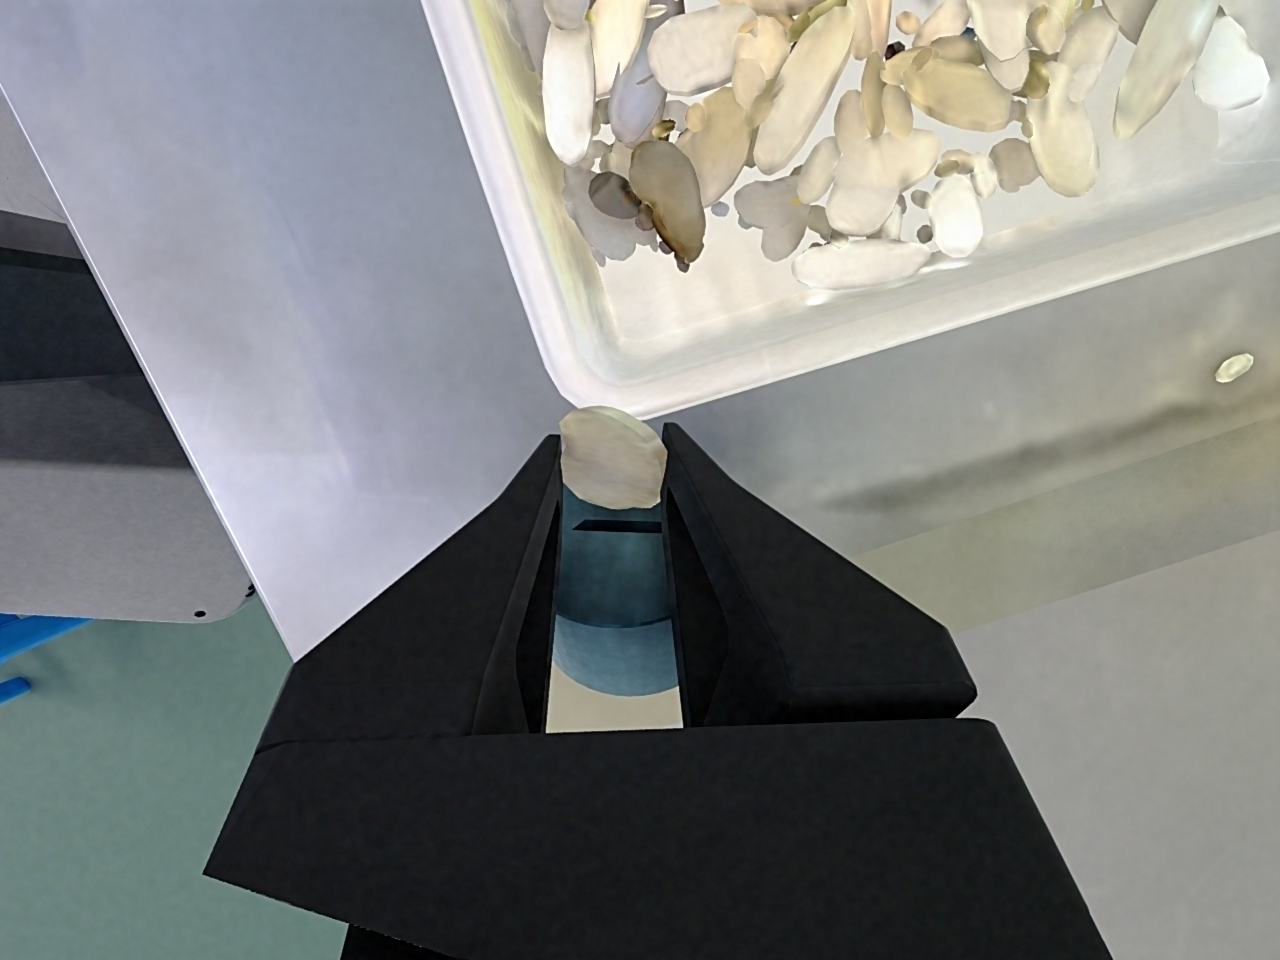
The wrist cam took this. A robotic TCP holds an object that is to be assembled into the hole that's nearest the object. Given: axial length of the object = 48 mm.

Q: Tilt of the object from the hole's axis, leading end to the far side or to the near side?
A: Far side
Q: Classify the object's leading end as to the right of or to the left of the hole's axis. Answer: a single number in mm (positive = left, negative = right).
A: 0
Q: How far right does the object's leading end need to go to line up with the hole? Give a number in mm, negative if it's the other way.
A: 0
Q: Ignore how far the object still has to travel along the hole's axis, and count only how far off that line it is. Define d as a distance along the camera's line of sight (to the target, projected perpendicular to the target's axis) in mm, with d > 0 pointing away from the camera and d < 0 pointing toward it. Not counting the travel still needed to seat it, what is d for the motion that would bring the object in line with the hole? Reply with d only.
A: -5
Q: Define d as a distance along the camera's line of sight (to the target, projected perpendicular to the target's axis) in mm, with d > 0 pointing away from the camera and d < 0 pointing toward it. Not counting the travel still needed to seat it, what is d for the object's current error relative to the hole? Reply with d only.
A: 5
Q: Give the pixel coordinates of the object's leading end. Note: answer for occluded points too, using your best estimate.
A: (620, 506)
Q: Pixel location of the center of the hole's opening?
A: (625, 526)
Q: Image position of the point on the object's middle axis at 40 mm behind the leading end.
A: (604, 429)
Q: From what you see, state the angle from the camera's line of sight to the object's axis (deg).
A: 22°
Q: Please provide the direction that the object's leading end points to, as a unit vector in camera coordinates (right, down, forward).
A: [0.05, 0.42, 0.91]
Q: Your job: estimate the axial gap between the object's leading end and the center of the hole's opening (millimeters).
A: 2 mm
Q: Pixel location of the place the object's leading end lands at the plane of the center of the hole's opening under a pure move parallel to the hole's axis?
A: (621, 512)
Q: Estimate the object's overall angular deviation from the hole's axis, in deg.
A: 22°
